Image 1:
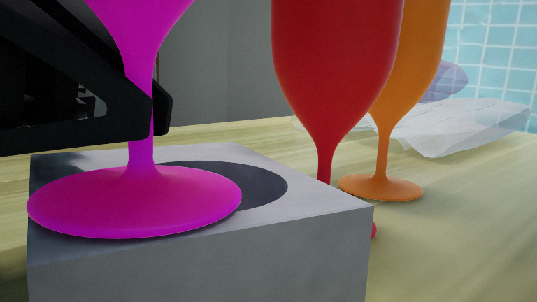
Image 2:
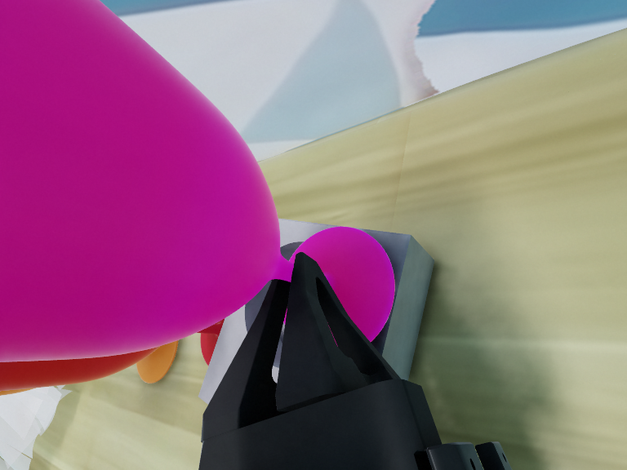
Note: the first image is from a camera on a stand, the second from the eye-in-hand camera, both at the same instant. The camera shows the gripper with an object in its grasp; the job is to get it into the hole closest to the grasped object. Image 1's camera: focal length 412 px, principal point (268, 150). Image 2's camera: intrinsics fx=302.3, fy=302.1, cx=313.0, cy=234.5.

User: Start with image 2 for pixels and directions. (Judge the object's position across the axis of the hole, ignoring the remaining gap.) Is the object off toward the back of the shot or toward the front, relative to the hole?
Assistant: Toward the front
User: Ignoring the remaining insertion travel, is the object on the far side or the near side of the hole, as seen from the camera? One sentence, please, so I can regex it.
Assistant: It is on the near side.
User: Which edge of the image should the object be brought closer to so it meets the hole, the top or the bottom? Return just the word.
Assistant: bottom
